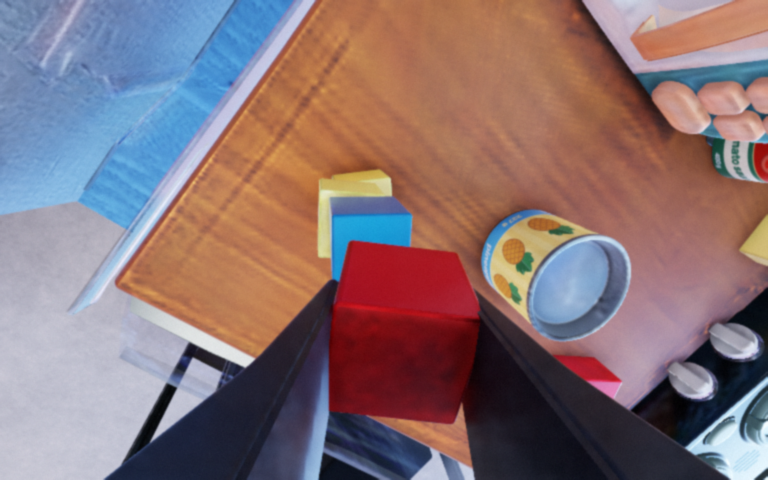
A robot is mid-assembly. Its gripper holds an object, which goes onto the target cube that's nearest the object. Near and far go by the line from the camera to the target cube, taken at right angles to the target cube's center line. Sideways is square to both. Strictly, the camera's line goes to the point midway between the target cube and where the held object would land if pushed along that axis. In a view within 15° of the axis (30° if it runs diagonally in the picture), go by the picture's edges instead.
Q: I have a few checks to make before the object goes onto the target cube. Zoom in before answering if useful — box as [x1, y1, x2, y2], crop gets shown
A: [270, 130, 570, 430]
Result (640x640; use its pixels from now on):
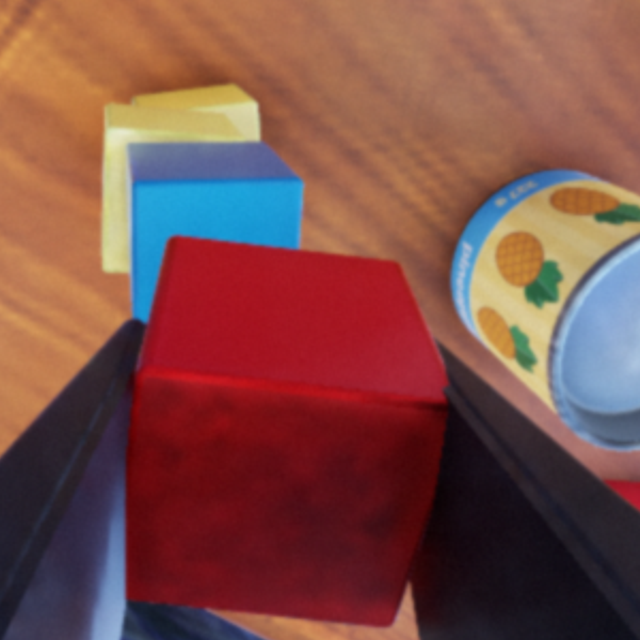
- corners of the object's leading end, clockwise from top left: [167, 229], [405, 260], [357, 443], [146, 419]
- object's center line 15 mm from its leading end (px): [272, 418]
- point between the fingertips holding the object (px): [264, 343]
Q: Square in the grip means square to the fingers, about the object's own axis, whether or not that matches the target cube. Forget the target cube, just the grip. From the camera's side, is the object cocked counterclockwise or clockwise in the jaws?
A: clockwise
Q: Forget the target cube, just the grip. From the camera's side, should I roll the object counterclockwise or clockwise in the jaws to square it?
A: counterclockwise
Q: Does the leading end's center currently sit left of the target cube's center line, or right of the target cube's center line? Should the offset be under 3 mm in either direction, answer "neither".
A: neither
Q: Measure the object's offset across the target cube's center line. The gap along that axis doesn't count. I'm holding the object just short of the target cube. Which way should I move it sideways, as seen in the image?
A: Left.
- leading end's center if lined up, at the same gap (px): [254, 348]
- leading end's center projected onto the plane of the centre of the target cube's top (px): [228, 259]
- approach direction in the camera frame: [-0.19, -0.34, 0.92]
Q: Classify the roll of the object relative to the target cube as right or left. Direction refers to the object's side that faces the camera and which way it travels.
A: right
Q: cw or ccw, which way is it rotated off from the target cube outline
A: cw
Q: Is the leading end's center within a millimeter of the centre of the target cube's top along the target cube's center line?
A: no
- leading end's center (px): [268, 344]
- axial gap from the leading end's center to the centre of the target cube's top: 30.7 mm
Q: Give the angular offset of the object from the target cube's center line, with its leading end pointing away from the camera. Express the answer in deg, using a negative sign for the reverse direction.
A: 0
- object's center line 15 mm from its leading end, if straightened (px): [297, 408]
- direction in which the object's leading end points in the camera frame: [0.00, -0.42, 0.91]
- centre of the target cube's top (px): [218, 261]
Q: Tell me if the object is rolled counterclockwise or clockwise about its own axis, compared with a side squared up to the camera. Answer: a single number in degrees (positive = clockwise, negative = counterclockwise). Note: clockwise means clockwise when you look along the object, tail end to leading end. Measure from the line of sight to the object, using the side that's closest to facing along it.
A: 12
